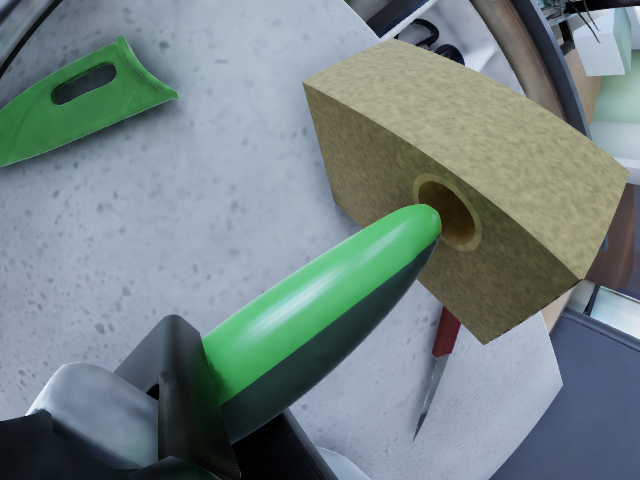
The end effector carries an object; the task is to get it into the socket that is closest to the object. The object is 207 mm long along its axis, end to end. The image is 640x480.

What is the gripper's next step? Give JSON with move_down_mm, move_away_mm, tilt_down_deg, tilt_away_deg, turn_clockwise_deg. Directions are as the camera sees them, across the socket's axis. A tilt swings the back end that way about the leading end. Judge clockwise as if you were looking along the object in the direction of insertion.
{"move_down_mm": 1.9, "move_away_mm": 0.2, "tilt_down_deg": -2, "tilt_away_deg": -1, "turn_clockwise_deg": 0}
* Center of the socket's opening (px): (445, 214)
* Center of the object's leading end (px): (434, 212)
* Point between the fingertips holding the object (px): (197, 390)
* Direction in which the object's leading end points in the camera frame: [0.76, -0.63, 0.15]
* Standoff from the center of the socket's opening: 2 mm
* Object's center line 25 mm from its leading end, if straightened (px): (341, 290)
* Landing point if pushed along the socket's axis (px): (439, 207)
